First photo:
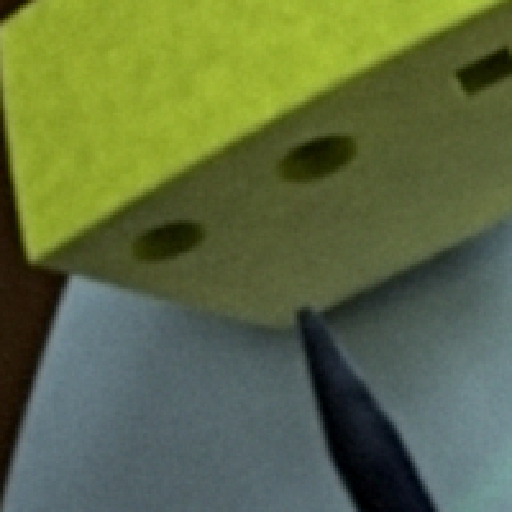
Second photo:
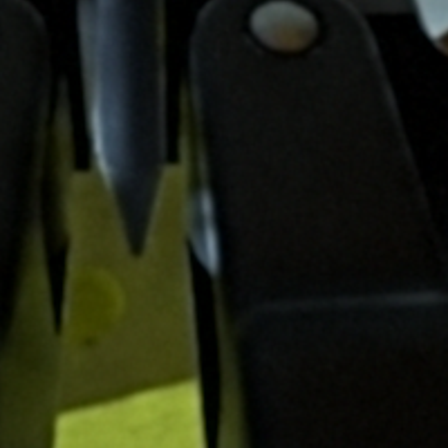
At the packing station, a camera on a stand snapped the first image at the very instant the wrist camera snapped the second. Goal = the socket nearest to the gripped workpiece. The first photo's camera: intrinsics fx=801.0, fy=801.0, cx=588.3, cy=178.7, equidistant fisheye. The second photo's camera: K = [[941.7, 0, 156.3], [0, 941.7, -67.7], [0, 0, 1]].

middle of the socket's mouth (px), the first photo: [317, 159]
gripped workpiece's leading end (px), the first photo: [302, 307]
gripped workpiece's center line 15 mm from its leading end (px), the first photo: [350, 415]
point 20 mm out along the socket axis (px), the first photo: [368, 289]
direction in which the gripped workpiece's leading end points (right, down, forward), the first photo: [-0.40, -0.91, 0.05]
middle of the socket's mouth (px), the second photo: [82, 303]
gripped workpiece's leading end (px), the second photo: [137, 250]
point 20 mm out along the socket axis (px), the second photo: [75, 239]
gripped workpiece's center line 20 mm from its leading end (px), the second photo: [134, 143]
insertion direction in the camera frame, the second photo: [0.00, 0.73, 0.68]
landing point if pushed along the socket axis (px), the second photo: [138, 311]
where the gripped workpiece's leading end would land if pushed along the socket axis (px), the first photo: [257, 179]
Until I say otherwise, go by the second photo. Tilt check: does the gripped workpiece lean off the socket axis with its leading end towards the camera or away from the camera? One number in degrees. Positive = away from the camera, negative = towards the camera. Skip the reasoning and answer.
-14
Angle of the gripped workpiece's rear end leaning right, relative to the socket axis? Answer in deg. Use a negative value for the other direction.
+1
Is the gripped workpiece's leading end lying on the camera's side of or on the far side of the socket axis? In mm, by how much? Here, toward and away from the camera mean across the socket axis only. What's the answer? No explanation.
2.2 mm to the camera's side
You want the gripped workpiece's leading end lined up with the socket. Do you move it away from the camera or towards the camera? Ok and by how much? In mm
2.2 mm away
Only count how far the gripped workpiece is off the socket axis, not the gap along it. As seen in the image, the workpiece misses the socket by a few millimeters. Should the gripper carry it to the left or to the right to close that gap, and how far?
To the left, 8.7 mm
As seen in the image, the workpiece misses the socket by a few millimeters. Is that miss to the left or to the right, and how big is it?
To the right, 8.7 mm
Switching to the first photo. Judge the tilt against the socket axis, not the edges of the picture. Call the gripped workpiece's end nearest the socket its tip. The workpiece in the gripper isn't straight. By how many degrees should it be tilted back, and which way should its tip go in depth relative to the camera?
14°, tip away from the camera
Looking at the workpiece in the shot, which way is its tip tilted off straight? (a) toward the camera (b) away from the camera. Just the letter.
a
